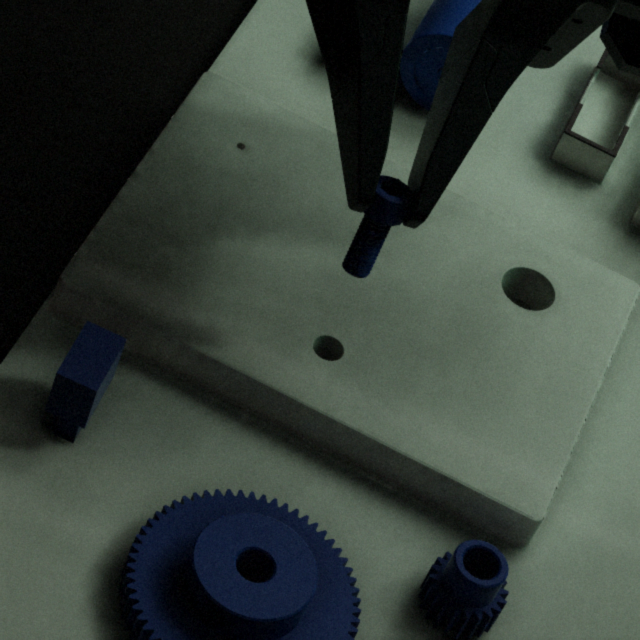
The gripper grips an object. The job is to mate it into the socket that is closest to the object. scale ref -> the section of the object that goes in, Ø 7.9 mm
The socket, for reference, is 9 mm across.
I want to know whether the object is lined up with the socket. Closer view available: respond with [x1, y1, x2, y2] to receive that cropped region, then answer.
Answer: [200, 130, 460, 390]
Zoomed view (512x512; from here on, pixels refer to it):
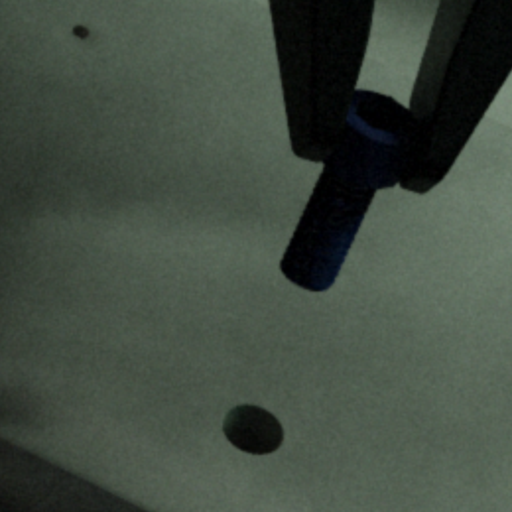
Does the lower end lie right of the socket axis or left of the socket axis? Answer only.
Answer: left
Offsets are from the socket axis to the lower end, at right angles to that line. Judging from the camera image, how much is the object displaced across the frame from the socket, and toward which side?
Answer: 1.9 mm toward the left
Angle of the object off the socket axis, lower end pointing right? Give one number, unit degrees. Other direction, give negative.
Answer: -0.7
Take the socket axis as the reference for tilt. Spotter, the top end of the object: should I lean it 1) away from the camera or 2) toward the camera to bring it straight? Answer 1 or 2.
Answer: 2
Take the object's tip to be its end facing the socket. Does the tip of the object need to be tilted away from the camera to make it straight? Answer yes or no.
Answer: yes
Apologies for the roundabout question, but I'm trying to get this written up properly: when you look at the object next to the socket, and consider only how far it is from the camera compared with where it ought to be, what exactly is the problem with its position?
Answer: It's too close to the camera
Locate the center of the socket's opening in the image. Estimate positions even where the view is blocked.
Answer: [252, 429]
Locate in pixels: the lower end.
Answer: [305, 275]
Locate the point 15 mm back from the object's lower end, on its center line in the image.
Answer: [344, 190]
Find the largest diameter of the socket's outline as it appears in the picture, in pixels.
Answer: 63 px
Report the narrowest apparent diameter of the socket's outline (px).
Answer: 45 px
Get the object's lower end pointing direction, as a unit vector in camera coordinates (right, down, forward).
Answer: [-0.34, 0.76, 0.56]
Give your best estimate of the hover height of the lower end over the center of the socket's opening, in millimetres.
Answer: 34.9 mm
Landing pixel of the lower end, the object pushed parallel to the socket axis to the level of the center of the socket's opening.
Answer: [236, 433]
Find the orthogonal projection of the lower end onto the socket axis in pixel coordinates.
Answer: [322, 271]
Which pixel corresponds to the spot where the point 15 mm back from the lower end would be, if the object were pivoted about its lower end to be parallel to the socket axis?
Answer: [337, 203]
